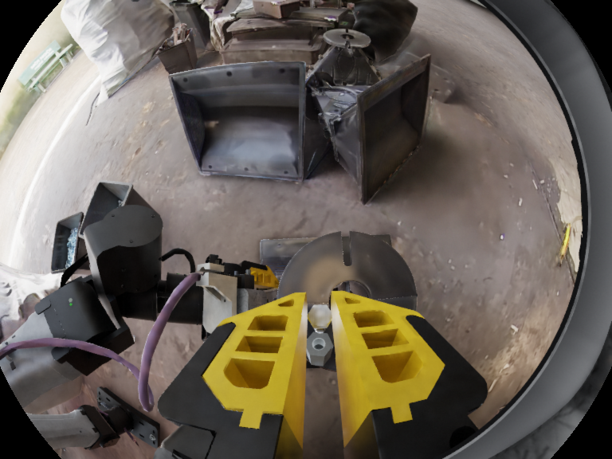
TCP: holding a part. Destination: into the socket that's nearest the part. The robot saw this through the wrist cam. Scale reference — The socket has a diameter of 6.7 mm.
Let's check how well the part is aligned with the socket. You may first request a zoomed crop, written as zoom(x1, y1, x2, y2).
zoom(280, 290, 380, 390)
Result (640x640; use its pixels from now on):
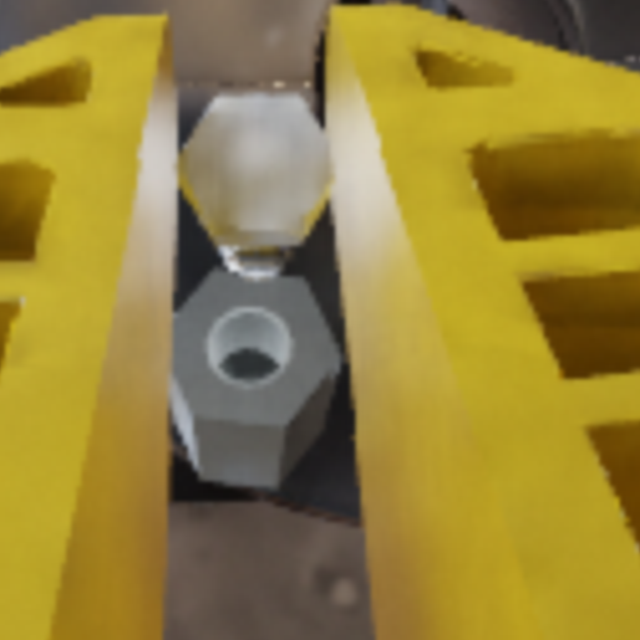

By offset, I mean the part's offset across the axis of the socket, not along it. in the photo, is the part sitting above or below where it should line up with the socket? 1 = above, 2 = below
1
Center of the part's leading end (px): (256, 248)
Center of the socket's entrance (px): (249, 346)
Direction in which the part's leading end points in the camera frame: [0.05, 0.63, 0.78]
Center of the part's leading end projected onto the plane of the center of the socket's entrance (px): (254, 304)
